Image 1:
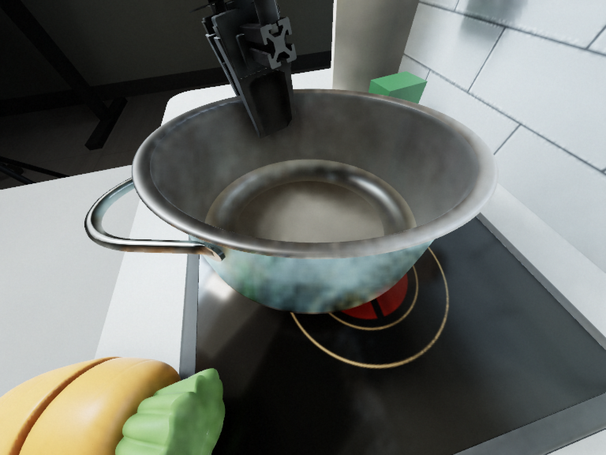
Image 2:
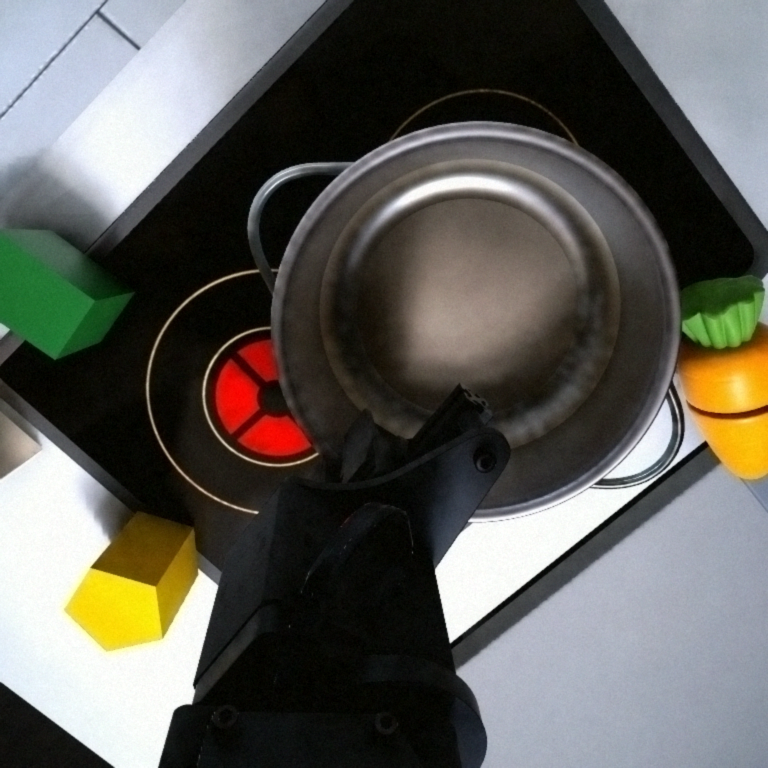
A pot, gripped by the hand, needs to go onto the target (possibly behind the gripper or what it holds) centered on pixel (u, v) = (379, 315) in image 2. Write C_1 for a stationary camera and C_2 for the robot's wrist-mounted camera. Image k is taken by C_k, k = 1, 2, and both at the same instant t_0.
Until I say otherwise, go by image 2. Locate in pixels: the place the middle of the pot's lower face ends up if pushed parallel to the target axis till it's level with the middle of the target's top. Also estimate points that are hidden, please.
[458, 308]

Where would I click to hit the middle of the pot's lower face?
[464, 312]

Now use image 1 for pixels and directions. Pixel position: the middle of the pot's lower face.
[309, 222]

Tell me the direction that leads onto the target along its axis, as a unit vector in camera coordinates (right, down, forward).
[0.05, 0.56, 0.83]

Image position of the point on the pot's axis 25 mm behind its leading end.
[309, 186]

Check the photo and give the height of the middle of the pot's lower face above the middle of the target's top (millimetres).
15.6

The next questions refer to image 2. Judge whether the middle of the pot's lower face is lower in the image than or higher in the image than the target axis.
higher

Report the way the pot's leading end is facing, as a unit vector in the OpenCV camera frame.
[0.12, -0.28, 0.95]

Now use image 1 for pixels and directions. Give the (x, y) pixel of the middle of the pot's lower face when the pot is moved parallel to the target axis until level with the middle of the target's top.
[309, 236]

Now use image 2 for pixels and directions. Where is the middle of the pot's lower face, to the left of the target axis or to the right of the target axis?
right

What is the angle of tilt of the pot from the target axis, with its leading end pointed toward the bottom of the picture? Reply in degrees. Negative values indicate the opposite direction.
-2

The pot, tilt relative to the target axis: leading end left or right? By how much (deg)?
9° right

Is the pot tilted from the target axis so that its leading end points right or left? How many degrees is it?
9° right

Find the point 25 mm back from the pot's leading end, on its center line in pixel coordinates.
[466, 324]

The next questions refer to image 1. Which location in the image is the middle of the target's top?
[325, 201]

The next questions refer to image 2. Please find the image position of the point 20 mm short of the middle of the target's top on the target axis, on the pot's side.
[381, 322]

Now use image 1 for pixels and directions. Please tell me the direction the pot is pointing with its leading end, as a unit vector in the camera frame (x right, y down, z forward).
[0.01, 0.69, 0.73]
